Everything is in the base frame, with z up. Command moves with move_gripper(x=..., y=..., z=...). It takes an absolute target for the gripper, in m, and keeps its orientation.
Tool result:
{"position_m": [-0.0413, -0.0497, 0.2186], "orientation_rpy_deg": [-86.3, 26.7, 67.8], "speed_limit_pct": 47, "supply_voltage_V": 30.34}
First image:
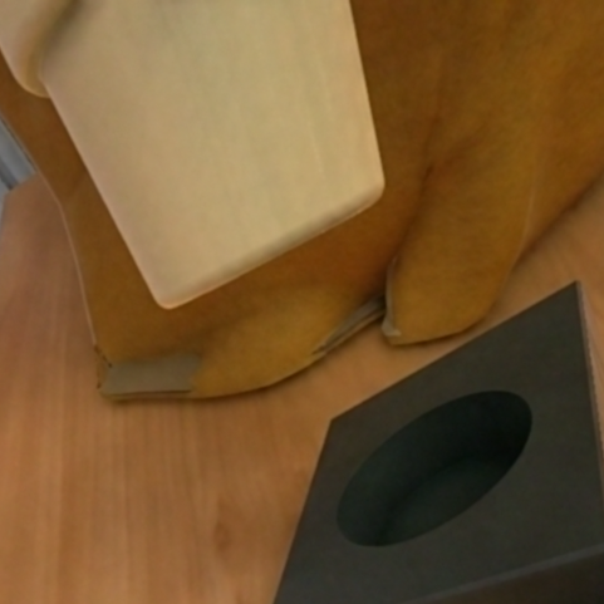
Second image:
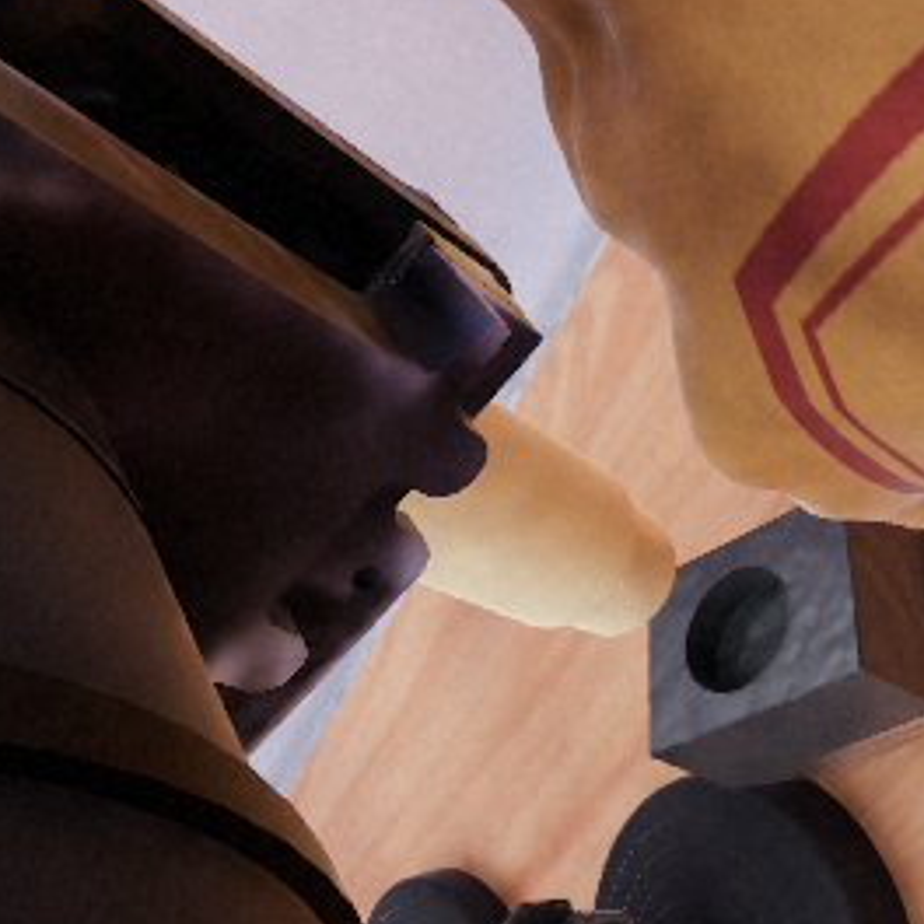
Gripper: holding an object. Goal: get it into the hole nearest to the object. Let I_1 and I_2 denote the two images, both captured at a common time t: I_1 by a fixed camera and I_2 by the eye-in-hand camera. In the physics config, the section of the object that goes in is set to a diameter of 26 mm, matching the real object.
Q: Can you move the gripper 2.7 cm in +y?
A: move_gripper(x=-0.0413, y=-0.0227, z=0.2186)
